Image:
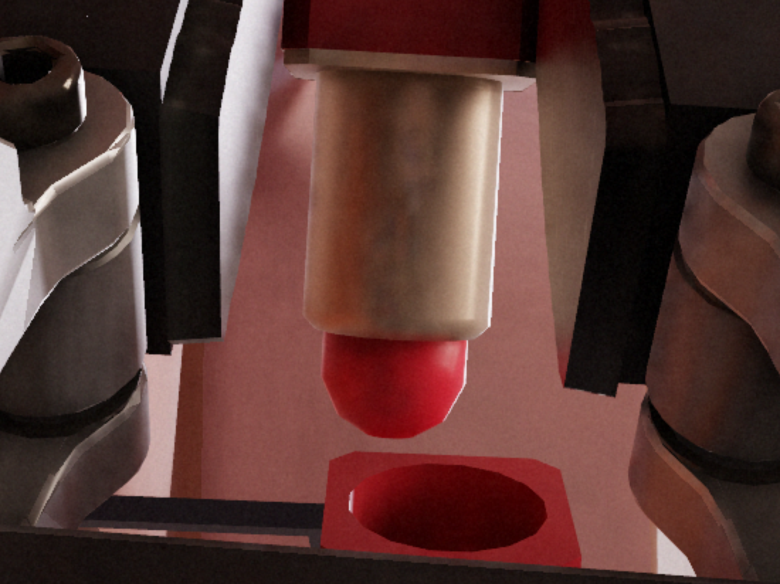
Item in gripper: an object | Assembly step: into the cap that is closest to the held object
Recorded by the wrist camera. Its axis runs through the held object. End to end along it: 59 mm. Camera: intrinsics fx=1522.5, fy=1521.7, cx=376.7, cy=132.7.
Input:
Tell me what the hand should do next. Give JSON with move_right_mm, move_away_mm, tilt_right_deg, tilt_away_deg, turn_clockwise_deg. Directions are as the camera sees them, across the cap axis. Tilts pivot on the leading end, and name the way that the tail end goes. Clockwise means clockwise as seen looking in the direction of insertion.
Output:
{"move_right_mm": 5.1, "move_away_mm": 0.9, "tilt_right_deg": -1, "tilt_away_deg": -14, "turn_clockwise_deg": 0}
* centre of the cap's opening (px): (447, 505)
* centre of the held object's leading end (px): (389, 434)
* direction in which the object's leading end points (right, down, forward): [-0.06, 1.00, -0.03]
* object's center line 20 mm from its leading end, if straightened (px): (399, 199)
